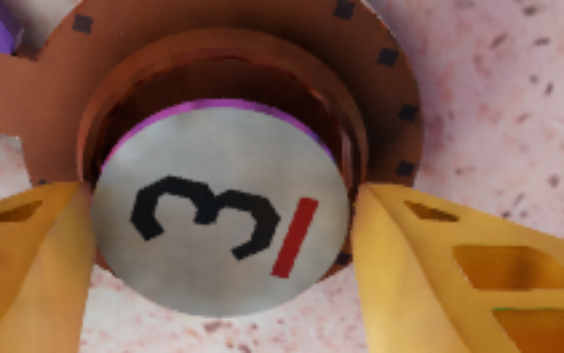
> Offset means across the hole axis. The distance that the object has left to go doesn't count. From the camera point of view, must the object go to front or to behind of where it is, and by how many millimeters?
To front, 2.8 mm
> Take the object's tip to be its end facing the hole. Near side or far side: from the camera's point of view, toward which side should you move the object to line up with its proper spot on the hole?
Near side
